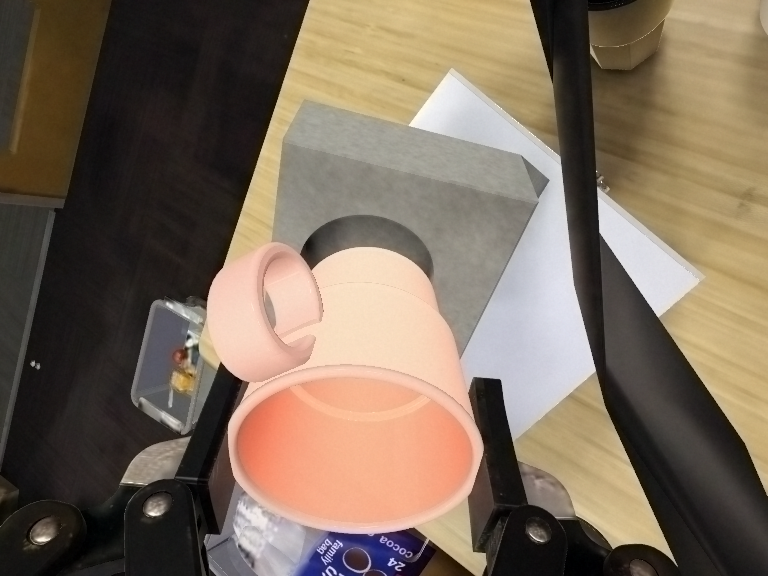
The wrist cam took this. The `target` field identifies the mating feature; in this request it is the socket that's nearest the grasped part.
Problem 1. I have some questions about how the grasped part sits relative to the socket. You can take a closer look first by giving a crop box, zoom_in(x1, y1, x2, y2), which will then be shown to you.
zoom_in(190, 106, 660, 576)
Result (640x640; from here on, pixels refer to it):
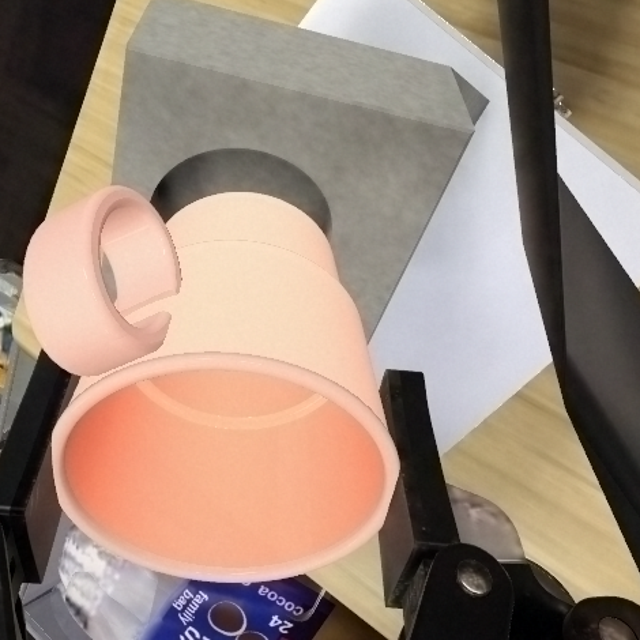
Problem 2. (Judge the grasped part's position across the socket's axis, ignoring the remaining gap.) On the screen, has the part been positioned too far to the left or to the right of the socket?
It has been positioned too far to the right.
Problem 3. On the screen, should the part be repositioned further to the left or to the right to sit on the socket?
It should be repositioned further to the left.
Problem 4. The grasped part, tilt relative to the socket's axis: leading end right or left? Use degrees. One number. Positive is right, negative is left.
-1
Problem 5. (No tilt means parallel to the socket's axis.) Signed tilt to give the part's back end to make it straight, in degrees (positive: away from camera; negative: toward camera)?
+5°
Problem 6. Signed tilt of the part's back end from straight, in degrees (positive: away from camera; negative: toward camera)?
-5°
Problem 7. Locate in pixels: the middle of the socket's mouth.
(239, 228)
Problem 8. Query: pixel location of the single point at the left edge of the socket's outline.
(147, 216)
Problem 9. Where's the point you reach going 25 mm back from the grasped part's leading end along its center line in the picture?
(237, 332)
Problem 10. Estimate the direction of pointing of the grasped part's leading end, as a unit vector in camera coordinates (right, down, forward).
[0.03, -0.57, 0.82]
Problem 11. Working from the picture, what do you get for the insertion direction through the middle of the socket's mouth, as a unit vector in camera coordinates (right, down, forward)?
[0.05, -0.63, 0.78]
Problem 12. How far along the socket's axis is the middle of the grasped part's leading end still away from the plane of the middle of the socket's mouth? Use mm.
16.6 mm
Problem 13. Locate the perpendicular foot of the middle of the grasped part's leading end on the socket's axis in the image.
(234, 267)
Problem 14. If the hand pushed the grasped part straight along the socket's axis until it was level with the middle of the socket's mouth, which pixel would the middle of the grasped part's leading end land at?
(247, 228)
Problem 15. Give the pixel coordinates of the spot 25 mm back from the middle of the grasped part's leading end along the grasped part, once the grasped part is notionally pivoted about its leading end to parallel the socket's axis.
(234, 338)
